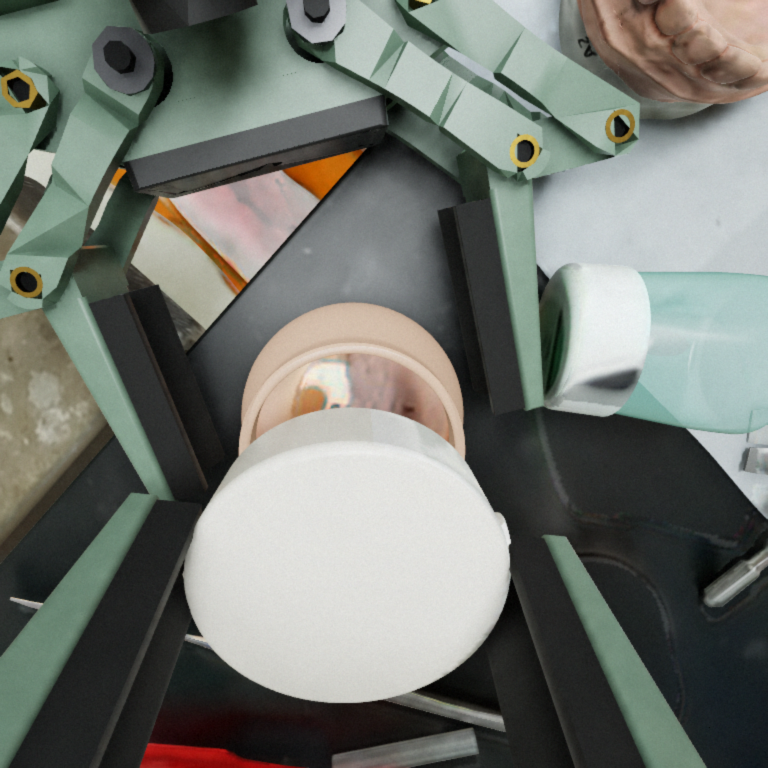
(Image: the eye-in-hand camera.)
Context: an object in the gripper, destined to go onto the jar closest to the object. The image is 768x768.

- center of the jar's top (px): (353, 455)
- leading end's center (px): (351, 528)
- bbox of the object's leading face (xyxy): [214, 406, 483, 629]
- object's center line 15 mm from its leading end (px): (350, 581)
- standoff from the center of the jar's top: 6.3 mm
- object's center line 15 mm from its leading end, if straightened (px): (350, 569)
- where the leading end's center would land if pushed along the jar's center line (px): (351, 515)

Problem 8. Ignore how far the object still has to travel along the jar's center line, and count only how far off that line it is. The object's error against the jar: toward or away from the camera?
Away

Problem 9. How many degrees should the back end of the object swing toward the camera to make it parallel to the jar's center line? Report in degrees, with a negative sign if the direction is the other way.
9.4

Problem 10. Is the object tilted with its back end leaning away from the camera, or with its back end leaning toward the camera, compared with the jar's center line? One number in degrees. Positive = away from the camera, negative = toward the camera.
9.4

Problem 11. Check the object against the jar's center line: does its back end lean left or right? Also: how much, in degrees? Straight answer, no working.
left, 0.1 degrees
